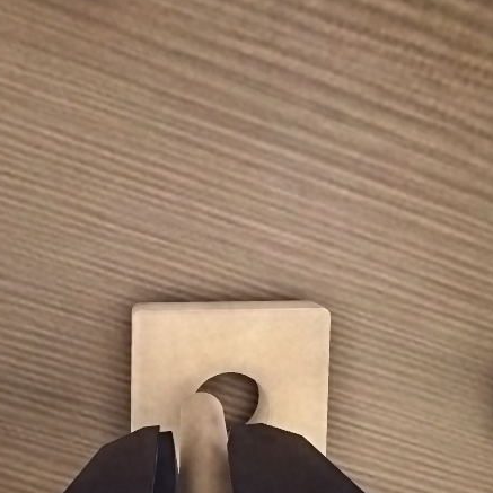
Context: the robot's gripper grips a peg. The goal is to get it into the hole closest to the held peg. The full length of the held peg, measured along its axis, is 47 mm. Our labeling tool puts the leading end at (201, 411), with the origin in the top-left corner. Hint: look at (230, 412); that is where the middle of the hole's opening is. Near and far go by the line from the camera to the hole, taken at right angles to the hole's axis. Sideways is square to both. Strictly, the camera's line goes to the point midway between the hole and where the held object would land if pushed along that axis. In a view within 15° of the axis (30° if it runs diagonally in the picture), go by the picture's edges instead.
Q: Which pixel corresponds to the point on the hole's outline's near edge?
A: (214, 376)
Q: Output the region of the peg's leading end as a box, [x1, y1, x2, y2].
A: [180, 390, 222, 431]
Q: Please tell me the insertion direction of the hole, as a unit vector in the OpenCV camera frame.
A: [-0.03, -0.09, 1.00]
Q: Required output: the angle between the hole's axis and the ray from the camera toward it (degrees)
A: 24°
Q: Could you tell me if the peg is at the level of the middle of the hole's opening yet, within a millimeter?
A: no
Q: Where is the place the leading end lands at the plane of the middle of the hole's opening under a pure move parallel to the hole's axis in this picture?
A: (198, 403)
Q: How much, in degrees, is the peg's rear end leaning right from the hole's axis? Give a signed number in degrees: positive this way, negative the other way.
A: -7
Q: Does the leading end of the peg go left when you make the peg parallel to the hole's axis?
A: yes
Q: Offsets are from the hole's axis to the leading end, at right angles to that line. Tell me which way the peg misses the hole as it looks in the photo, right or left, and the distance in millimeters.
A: Left, 5.5 millimeters
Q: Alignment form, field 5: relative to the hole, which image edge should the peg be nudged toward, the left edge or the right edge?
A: Right edge
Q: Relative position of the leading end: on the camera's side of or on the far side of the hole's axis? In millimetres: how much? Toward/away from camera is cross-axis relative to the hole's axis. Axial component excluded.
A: camera's side, 4.7 mm
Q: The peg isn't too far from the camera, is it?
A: No, it isn't.
